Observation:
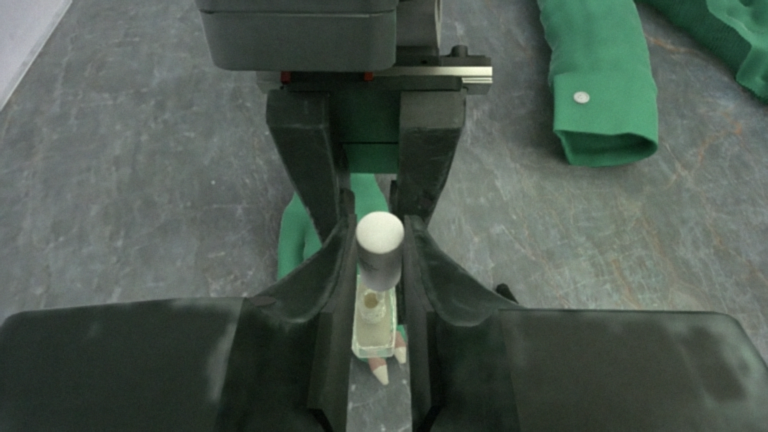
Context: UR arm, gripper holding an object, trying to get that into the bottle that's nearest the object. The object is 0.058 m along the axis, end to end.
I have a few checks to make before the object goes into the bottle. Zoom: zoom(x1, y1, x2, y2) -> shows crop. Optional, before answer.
zoom(320, 250, 420, 350)
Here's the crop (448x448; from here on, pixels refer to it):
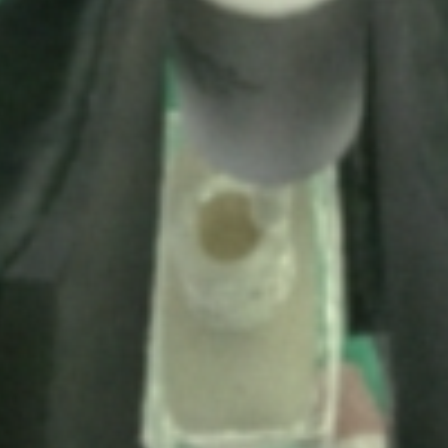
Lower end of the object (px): (271, 218)
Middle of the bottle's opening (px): (228, 225)
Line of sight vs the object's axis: 21°
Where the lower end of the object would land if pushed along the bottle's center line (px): (271, 225)
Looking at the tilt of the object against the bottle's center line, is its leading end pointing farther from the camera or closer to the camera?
Closer
